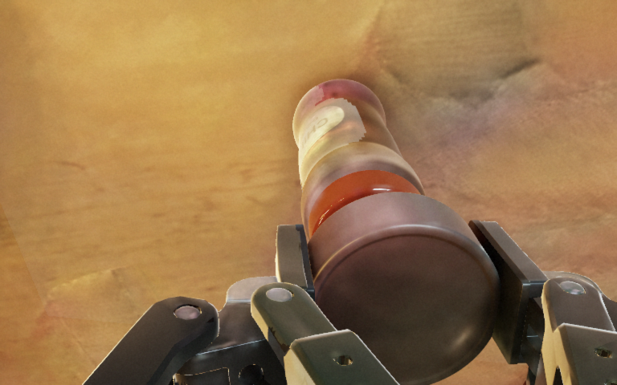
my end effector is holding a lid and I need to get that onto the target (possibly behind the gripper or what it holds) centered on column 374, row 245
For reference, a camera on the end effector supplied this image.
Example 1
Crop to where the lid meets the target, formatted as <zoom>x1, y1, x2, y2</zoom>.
<zoom>220, 5, 600, 385</zoom>
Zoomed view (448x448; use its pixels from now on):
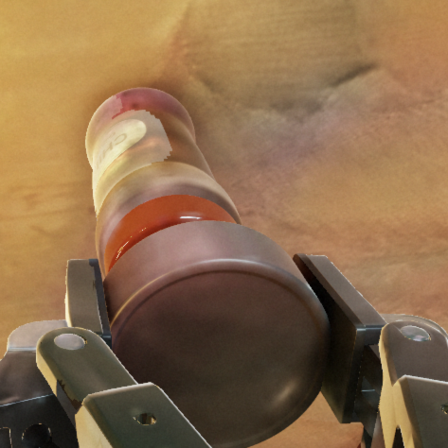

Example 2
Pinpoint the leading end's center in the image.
[199, 316]

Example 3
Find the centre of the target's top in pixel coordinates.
[181, 283]

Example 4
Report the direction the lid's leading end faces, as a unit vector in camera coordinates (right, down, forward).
[-0.07, -0.42, 0.91]

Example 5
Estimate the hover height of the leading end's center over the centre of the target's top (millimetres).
27.8 mm

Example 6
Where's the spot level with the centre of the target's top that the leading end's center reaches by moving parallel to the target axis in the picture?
[180, 254]

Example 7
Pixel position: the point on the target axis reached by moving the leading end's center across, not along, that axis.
[200, 348]

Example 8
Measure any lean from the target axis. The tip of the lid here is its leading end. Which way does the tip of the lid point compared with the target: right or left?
Left

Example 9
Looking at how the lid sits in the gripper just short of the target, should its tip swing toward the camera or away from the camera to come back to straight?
Its tip should swing 4° toward the camera.

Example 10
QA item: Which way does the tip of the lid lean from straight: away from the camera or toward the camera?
The tip leans 4° away from the camera.

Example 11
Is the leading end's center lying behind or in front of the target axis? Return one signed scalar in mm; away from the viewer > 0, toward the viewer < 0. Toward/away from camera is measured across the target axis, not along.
-9.2

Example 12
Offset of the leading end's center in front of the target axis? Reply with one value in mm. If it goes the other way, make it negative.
+9.2

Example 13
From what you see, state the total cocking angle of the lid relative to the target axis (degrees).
4 degrees
